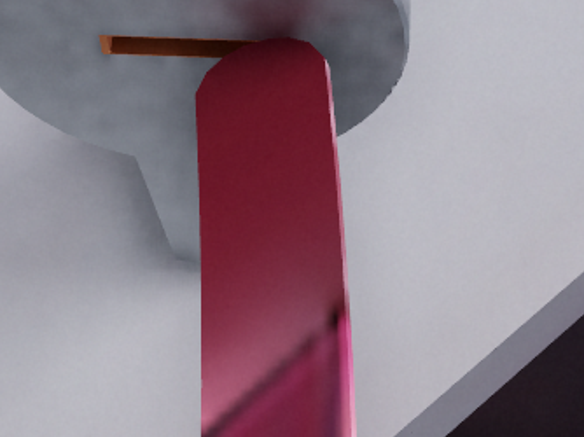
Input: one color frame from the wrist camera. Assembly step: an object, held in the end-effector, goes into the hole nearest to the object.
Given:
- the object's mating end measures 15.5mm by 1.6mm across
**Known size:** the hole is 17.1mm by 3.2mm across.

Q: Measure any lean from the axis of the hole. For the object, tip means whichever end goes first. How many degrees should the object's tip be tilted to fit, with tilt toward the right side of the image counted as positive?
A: 3°
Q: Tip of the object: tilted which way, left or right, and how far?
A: 3° to the left
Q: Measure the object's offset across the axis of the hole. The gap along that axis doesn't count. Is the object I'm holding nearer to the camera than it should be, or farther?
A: It's nearer than it should be.
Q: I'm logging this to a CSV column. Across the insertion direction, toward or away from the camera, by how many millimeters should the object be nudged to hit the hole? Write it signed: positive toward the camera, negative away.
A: -2
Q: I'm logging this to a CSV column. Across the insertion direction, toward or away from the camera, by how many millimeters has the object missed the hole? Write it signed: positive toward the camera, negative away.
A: 2
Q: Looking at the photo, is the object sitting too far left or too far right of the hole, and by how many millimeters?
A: Too far right, 9 mm
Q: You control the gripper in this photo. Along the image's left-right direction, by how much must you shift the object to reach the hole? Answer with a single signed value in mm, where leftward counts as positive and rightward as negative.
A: +9 mm
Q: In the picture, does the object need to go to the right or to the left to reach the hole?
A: It needs to go to the left.
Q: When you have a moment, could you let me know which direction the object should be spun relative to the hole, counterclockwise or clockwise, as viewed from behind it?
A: Clockwise
